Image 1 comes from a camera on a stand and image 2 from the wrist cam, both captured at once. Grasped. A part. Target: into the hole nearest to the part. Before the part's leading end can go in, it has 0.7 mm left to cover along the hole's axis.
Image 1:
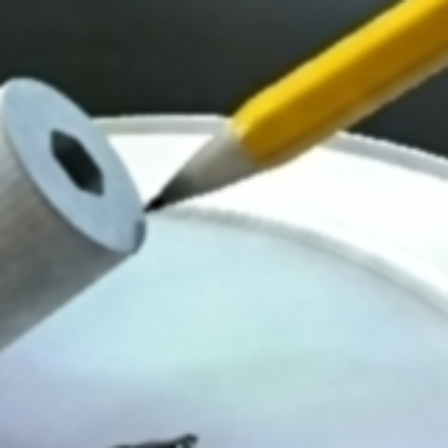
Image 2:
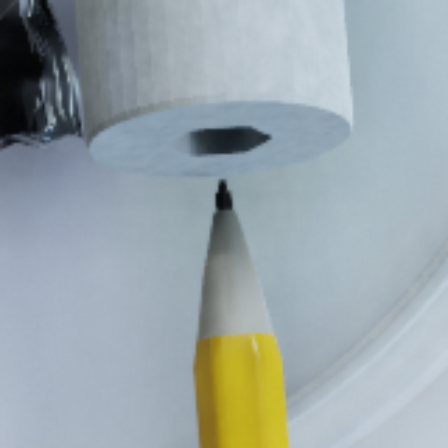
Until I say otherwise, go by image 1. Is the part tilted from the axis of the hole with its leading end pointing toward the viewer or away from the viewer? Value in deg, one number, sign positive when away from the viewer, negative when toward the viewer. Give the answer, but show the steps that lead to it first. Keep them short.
If it were straight, the part would be seen about 68° from end-on
It's seen about 71° from end-on
Its rear end leans 71 - 68 = 3° away from the viewer, so its leading end points toward the viewer
So: -3
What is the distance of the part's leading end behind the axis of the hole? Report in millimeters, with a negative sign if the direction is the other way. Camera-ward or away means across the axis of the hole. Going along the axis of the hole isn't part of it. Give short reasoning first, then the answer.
Image 1: leading end at (144, 210), hole at (77, 162)
Image 2: leading end at (222, 180), hole at (219, 141)
Let g be the gap along the axis, d the offset away from image 1's camera, and s the offset downward in image 1
s ≈ 8.1 mm
In image 1 it looks 2.5 mm out along the axis: 0.92 g + 0.39 d - 0.01 s = 2.5
In image 2 it looks 0.0 mm across the axis (right is positive): 0.85 d - 0.53 s = 0.0
Solving: g = 0.7 mm, d = 5.1 mm
So: 5.1
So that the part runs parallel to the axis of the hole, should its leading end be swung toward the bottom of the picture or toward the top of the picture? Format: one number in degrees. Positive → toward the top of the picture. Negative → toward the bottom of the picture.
-4
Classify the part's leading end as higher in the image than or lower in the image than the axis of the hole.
Lower
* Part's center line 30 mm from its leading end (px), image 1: (388, 57)
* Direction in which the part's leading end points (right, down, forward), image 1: [-0.81, 0.54, 0.23]
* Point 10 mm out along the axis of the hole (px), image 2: (229, 263)
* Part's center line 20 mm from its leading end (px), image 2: (241, 415)
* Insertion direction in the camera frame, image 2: [-0.07, -0.99, 0.13]
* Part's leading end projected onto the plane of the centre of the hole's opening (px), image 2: (221, 172)
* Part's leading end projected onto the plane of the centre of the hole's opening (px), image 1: (139, 214)
